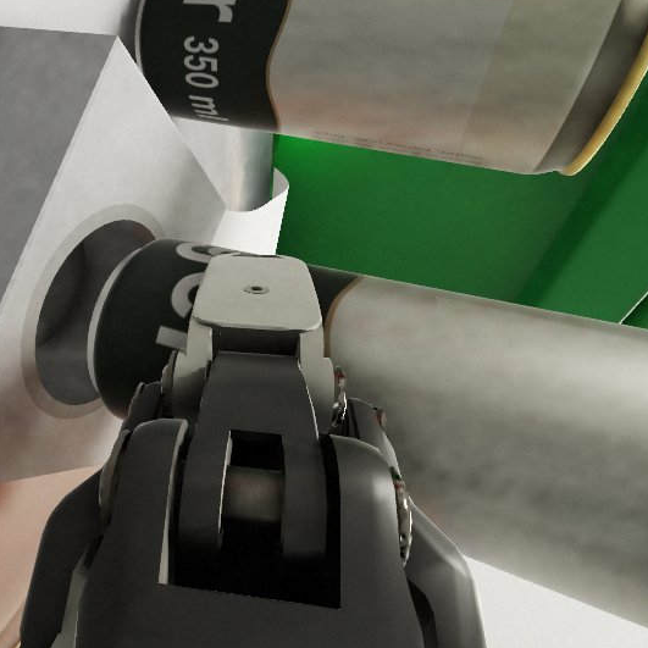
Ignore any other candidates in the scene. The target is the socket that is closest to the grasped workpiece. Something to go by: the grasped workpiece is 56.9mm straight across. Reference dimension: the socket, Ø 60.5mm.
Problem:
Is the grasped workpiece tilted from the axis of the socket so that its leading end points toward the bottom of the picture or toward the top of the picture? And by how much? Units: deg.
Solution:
5.3° down
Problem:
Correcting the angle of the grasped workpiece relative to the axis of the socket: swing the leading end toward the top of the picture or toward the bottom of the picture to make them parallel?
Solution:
Up
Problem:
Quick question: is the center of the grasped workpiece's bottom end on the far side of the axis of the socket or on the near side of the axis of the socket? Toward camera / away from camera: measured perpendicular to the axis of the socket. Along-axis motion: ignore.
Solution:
Far side
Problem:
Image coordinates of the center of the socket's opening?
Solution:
[110, 315]
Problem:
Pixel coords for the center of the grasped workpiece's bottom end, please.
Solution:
[134, 323]
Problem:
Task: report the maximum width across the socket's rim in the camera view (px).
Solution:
196
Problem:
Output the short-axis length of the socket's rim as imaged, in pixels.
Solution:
112
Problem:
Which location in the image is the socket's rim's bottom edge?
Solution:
[72, 405]
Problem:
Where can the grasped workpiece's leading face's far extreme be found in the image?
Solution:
[165, 336]
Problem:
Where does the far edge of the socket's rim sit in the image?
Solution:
[152, 332]
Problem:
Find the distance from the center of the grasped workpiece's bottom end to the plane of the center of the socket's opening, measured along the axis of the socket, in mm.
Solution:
7.5
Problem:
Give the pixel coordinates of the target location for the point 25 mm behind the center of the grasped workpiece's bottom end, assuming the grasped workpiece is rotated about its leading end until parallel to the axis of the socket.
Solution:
[203, 352]
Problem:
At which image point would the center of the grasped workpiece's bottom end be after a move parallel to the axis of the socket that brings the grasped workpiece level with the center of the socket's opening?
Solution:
[115, 316]
